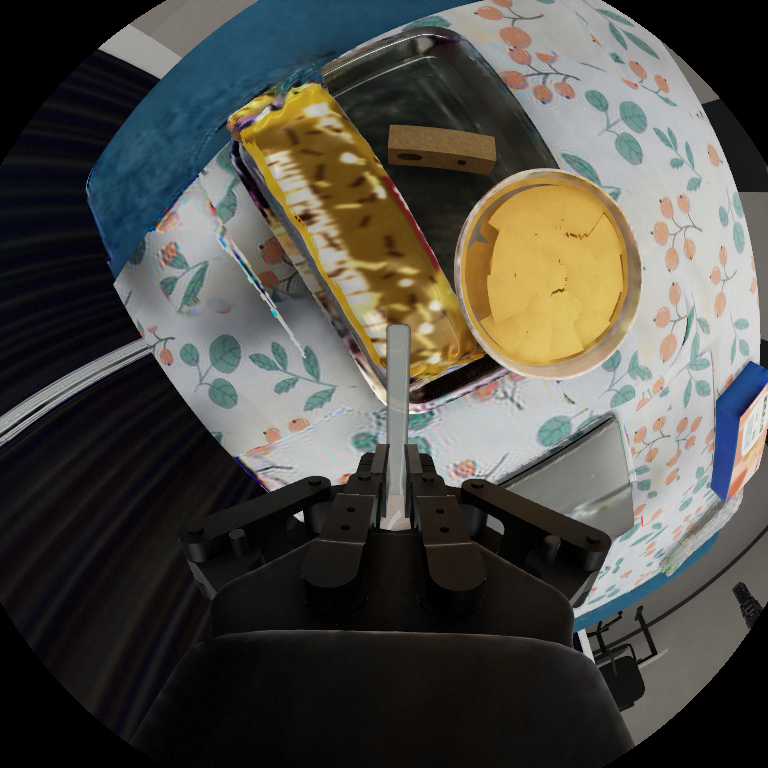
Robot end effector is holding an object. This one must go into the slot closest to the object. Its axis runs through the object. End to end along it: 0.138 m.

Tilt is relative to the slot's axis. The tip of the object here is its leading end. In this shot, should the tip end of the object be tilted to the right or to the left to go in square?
It should be tilted to the right.

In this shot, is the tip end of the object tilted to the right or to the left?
It's tilted to the left.

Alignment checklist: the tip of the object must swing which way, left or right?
right

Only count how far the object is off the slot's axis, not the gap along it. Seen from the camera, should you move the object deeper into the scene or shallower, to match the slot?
Deeper
